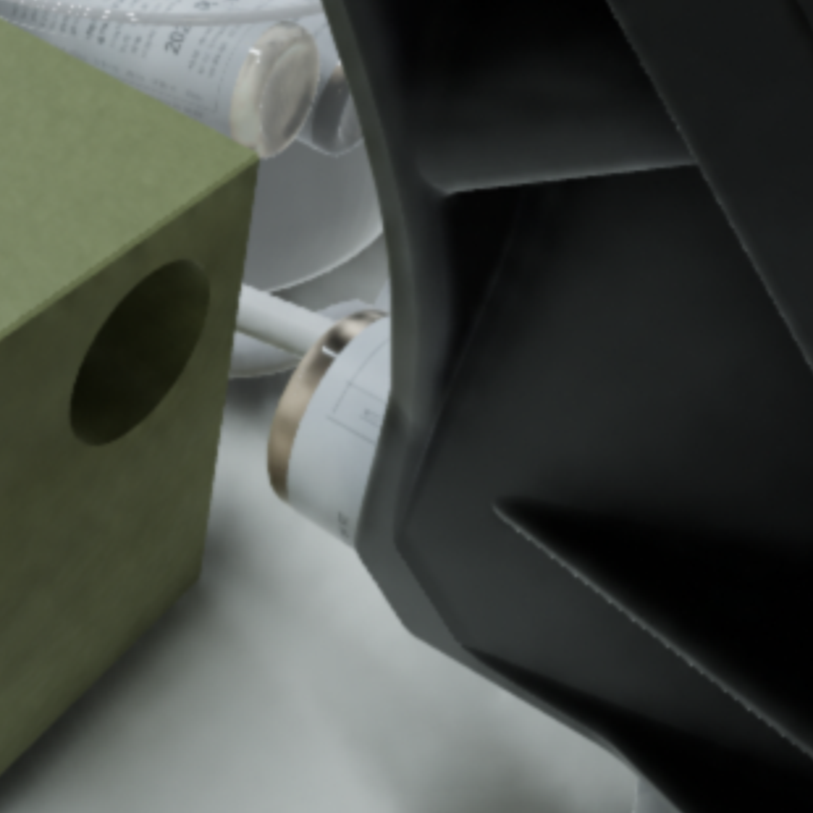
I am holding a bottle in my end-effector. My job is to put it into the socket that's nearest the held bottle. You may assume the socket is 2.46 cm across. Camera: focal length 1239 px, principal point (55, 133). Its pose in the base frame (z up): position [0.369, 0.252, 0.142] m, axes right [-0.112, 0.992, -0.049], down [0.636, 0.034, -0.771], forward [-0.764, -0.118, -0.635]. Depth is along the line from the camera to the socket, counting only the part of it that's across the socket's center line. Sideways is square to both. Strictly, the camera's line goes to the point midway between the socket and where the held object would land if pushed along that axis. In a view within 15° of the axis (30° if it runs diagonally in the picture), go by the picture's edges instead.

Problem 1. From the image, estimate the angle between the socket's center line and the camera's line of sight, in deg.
64.7

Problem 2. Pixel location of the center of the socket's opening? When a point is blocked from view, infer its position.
(142, 353)

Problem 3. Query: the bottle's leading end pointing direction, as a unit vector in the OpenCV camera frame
[-0.69, -0.33, 0.64]

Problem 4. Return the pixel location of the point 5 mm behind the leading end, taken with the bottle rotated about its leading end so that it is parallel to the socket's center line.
(364, 426)

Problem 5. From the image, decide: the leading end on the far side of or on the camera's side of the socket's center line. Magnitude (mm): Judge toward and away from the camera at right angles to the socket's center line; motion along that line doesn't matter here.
3.4 mm to the far side

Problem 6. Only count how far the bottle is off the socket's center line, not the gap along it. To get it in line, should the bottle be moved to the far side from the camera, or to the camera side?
To the camera side, 3.4 mm.

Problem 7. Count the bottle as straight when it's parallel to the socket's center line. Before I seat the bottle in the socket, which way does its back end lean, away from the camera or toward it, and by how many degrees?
Toward the camera, by 6.5 degrees.

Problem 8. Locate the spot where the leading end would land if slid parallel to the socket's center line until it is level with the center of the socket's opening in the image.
(184, 311)

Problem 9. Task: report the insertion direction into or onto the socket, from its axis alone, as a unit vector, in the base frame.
[-0.61, -0.79, 0.00]

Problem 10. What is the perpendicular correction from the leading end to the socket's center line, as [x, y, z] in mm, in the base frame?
[6.0, -4.6, -1.0]

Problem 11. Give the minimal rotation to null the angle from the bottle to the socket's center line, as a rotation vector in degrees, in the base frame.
[-6, 4, 1]

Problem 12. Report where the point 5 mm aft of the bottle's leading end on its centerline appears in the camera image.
(364, 422)

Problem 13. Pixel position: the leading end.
(325, 401)

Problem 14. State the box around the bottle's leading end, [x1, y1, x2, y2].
[259, 303, 385, 497]
